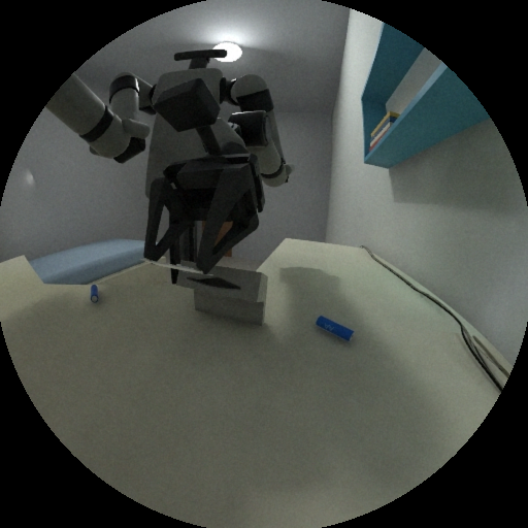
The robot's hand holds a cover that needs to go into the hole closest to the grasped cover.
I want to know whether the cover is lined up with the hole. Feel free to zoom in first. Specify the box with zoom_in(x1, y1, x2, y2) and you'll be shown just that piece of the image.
zoom_in(160, 210, 280, 330)
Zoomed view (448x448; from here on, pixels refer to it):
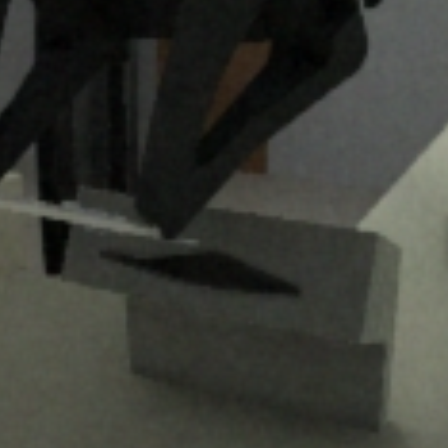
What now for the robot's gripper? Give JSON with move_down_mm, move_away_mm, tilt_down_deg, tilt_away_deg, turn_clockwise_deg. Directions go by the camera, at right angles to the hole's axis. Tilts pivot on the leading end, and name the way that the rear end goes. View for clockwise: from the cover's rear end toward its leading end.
{"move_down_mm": 4.6, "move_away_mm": -11.9, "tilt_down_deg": 1, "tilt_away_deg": 0, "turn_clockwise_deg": 0}
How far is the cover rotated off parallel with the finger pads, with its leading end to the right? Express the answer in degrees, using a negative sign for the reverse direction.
-0.6
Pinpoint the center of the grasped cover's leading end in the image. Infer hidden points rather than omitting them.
(104, 223)
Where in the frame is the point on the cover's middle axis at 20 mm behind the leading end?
(57, 209)
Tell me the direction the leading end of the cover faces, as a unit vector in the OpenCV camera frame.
[0.17, 0.19, 0.97]
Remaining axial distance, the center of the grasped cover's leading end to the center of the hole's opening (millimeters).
29.2 mm
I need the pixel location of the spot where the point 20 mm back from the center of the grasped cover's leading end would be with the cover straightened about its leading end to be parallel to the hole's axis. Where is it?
(56, 209)
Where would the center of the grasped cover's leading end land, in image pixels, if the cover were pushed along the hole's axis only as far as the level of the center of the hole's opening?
(161, 239)
